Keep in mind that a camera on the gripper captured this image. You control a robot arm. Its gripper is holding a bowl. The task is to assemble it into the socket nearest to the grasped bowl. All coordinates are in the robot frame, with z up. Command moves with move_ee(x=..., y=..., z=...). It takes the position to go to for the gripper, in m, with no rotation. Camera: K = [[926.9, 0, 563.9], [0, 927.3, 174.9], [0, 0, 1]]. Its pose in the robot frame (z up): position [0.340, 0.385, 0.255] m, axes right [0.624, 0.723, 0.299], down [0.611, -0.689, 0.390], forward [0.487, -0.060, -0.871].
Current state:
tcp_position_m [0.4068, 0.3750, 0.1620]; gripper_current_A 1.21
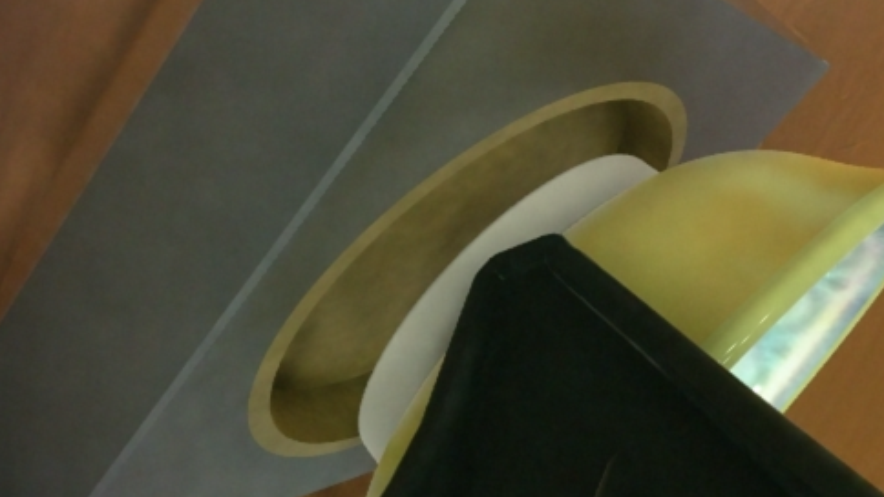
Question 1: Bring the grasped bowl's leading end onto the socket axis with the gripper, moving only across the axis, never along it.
move_ee(x=0.4100, y=0.3736, z=0.1594)
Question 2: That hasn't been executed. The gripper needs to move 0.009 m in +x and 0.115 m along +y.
move_ee(x=0.4158, y=0.4900, z=0.1620)
